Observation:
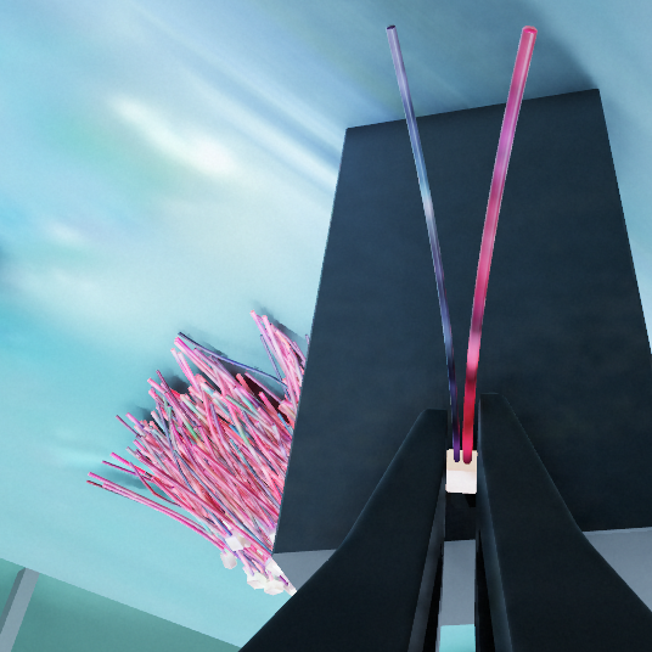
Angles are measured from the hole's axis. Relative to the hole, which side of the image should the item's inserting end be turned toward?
Right
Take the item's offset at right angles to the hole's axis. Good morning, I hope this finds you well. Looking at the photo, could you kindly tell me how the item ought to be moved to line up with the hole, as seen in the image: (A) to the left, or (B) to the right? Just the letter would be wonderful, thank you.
B
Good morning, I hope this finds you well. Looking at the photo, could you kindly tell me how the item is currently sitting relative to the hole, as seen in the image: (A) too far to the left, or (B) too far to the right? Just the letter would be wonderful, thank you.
A
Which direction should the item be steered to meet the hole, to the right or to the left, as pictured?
It should be steered to the right.
